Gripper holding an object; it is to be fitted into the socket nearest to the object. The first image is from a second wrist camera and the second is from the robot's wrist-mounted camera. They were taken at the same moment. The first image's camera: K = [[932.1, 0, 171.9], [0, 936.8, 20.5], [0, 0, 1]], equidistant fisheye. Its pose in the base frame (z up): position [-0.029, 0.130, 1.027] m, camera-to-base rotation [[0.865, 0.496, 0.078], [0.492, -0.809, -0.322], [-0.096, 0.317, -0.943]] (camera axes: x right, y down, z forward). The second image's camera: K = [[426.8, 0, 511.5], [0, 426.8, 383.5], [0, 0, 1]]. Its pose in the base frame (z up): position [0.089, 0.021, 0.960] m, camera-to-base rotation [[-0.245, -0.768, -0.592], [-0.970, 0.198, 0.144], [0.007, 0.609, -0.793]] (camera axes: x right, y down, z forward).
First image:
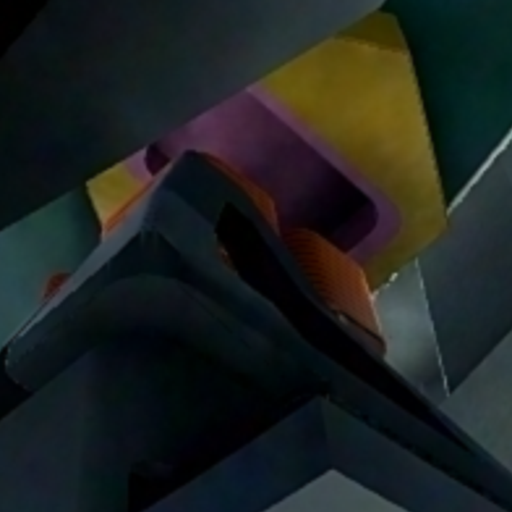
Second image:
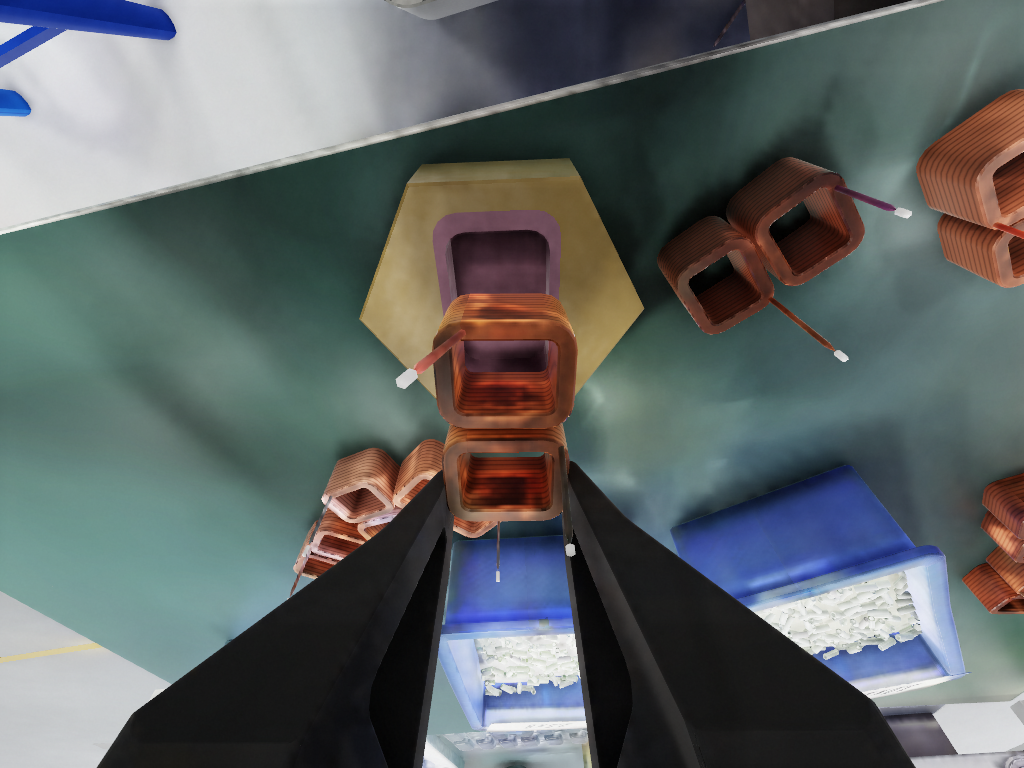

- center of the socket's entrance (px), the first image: (263, 189)
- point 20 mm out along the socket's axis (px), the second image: (500, 347)
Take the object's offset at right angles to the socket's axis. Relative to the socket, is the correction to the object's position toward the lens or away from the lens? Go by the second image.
Toward the lens
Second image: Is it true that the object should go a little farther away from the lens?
No
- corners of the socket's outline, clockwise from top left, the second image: (442, 233), (550, 228), (547, 379), (462, 381)
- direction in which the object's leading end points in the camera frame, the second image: [0.00, -0.45, 0.90]
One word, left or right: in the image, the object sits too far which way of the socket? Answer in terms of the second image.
right
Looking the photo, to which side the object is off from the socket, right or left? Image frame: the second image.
Right
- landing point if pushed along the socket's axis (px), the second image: (506, 328)
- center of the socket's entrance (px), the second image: (500, 314)
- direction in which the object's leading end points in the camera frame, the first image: [-0.05, -0.44, 0.90]
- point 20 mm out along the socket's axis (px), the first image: (262, 234)
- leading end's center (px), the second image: (506, 389)
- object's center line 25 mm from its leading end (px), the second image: (505, 441)
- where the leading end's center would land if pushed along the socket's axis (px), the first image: (242, 180)
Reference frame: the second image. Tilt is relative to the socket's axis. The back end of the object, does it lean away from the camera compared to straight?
No
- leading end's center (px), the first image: (237, 257)
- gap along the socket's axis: 32.7 mm
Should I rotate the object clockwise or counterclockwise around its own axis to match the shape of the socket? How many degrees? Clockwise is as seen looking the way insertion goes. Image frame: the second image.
2 degrees counterclockwise
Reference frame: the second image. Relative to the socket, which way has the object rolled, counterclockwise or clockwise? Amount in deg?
2 degrees clockwise
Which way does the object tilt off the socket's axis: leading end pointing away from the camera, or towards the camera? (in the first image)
towards
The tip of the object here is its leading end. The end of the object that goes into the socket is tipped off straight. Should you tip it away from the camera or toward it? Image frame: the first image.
away
